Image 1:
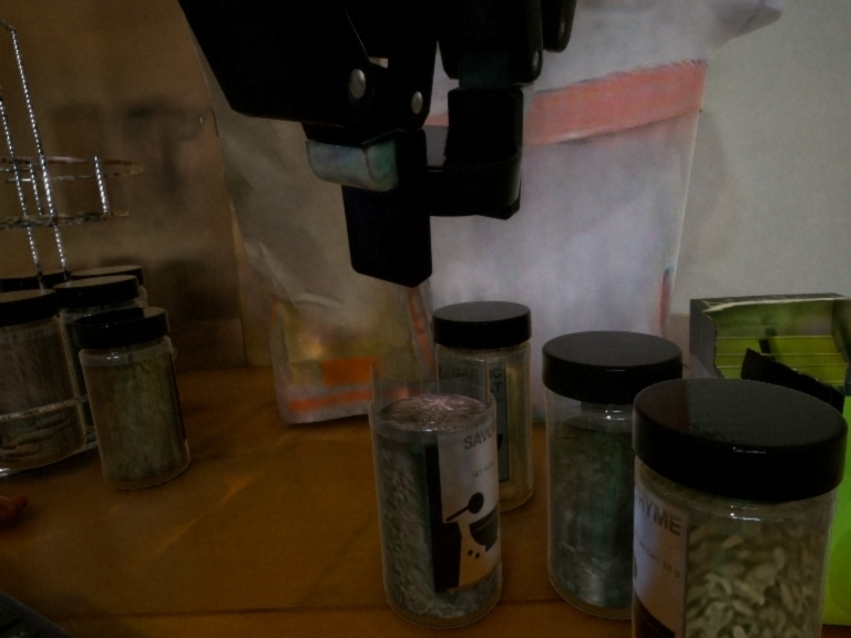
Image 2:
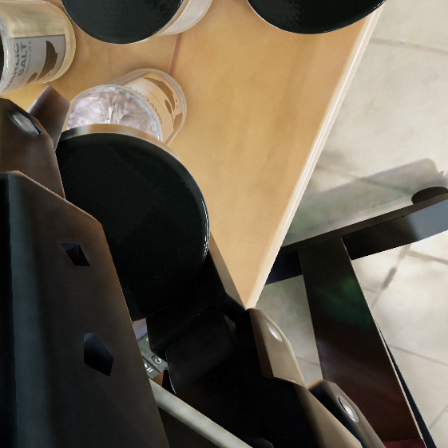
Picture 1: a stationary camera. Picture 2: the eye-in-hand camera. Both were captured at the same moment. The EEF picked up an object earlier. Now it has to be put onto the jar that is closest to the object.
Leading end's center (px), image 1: (436, 187)
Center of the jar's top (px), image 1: (431, 399)
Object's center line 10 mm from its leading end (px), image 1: (438, 151)
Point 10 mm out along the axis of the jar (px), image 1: (429, 372)
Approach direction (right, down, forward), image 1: [0.06, 0.97, 0.22]
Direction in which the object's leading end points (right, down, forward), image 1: [-0.05, 0.85, 0.52]
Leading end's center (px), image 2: (104, 217)
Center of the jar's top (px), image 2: (106, 141)
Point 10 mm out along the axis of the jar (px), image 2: (98, 148)
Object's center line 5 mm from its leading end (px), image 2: (104, 226)
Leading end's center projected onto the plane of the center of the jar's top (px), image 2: (162, 141)
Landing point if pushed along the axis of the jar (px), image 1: (449, 425)
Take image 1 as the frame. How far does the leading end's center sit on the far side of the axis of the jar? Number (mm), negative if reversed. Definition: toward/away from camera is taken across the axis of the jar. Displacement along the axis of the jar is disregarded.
-22.5
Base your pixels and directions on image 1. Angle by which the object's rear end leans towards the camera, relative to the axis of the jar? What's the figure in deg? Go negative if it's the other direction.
18
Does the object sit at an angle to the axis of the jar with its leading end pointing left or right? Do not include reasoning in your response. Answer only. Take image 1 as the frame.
Left
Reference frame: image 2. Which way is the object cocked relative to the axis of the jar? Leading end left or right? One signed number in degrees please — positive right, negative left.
-19
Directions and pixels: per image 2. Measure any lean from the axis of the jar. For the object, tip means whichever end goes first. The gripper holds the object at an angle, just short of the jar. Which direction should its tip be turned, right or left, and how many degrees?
Right, 19 degrees
